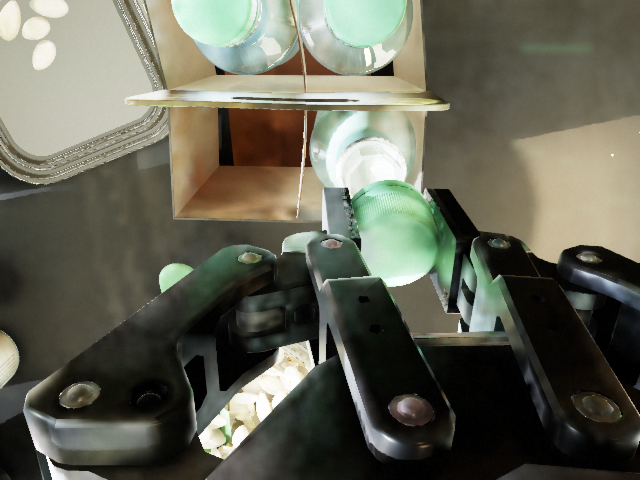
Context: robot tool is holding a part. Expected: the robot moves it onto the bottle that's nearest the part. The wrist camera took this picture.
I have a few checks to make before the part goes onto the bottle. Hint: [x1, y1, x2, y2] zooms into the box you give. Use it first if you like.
[280, 110, 470, 300]
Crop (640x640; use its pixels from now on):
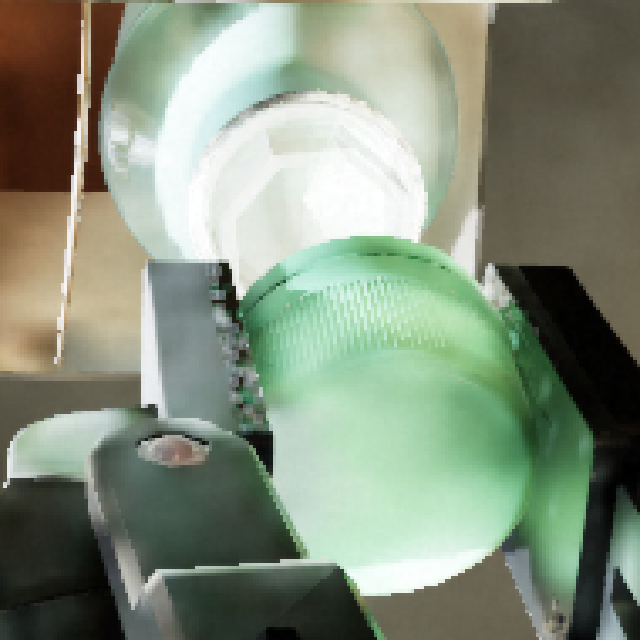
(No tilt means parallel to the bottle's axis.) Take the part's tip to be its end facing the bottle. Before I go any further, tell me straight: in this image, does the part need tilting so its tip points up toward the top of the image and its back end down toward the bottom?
No
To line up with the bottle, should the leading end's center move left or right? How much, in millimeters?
1.4 mm left
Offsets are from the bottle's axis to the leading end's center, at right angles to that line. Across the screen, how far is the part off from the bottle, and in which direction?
1.4 mm to the right
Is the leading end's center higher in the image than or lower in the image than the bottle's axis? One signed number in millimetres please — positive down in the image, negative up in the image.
3.6
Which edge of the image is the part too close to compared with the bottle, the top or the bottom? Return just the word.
bottom
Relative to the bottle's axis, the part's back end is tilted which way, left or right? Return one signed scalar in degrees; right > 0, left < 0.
3.4
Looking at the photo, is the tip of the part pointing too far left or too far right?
It's pointing too far left.
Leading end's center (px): (357, 354)
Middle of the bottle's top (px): (318, 246)
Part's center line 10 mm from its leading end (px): (373, 419)
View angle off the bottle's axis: 13.9 deg
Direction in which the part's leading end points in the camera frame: [-0.05, -0.59, 0.80]
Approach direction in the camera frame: [0.01, -0.32, 0.95]
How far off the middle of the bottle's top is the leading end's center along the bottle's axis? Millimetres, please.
Unclear when looking along the axis: probably 24 to 44 mm. A look from the side would help.
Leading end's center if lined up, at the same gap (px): (342, 314)
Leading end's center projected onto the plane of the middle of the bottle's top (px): (331, 281)
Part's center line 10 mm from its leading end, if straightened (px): (368, 387)
